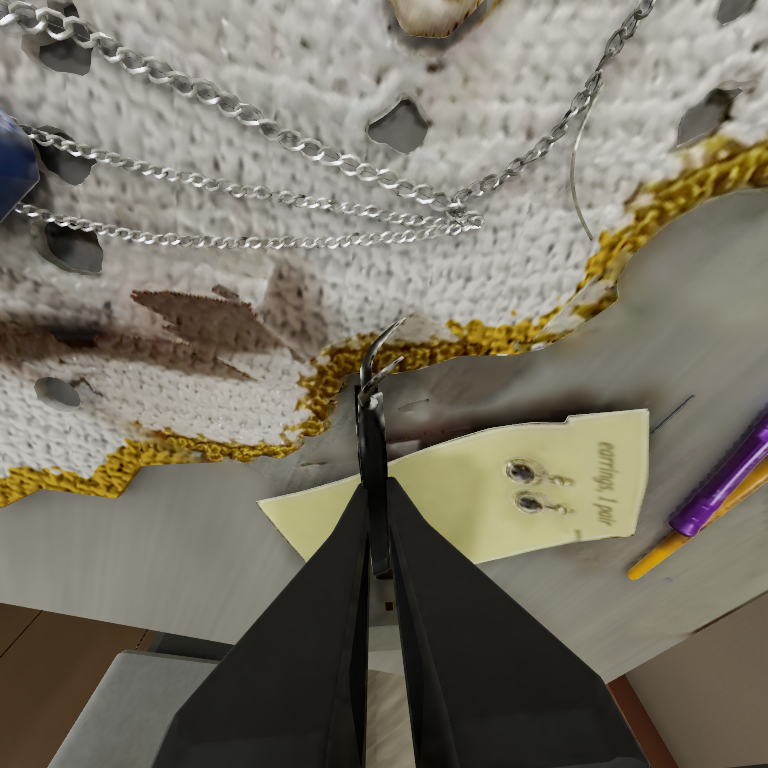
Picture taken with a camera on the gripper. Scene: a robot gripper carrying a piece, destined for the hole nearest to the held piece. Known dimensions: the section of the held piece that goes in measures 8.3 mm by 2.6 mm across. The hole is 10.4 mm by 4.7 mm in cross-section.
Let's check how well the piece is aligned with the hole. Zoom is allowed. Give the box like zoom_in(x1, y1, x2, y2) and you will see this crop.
zoom_in(320, 510, 420, 610)
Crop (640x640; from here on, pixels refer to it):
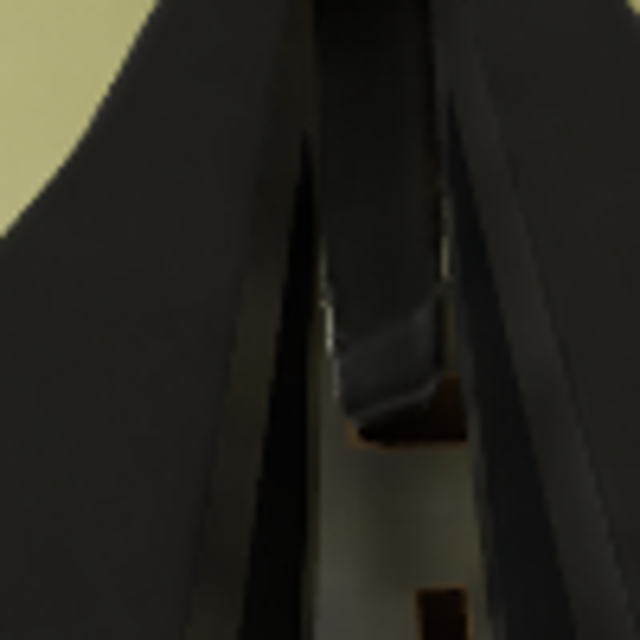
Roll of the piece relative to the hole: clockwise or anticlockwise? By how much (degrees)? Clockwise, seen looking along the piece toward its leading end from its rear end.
anticlockwise, 10 deg
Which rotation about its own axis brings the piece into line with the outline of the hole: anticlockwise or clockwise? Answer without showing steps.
clockwise
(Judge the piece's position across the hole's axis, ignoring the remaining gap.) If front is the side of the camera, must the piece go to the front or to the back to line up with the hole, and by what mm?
To the back, 1.0 mm.
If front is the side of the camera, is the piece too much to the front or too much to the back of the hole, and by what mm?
Too much to the front, 1.0 mm.
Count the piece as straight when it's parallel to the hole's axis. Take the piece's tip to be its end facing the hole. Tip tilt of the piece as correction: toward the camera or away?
As correction, the tip should be tilted 7° toward the camera.
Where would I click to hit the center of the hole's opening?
(426, 411)
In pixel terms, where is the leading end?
(391, 407)
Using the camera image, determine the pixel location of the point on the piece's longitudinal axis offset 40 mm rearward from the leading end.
(373, 107)
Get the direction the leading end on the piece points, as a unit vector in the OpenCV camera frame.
[0.02, 0.83, 0.55]
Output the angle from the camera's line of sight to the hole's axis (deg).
31 deg
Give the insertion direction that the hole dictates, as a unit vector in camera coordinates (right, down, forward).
[-0.04, 0.90, 0.44]
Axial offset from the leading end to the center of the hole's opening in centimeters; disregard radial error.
0.18 cm
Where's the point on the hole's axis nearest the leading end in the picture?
(427, 397)
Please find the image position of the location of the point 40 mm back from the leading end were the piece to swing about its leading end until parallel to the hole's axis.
(415, 37)
